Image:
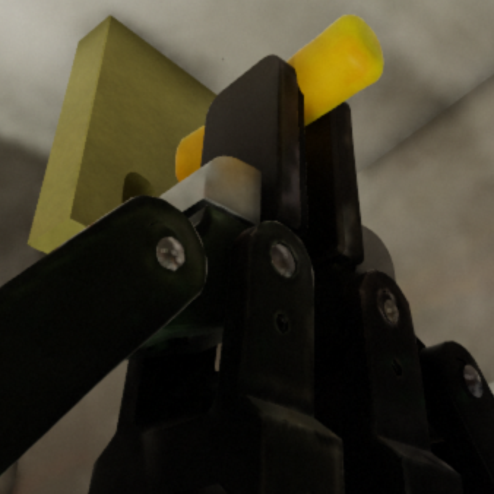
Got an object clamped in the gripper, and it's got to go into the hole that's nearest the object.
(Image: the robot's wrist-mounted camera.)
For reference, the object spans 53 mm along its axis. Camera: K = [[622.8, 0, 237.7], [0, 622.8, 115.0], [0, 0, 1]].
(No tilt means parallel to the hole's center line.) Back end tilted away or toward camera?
toward
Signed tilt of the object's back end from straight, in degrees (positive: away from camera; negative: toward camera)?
-5°
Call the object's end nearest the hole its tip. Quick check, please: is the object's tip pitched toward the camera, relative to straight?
No
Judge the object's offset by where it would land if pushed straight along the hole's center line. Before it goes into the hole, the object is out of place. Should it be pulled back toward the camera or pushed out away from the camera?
Pushed out
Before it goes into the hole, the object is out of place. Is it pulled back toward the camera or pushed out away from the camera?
Pulled back
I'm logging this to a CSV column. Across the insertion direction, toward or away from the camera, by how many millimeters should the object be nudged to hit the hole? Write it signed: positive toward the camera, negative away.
-9.5
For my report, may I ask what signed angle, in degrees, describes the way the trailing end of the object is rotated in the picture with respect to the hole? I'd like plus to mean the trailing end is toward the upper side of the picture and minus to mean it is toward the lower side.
+3°
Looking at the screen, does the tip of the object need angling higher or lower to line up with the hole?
Higher
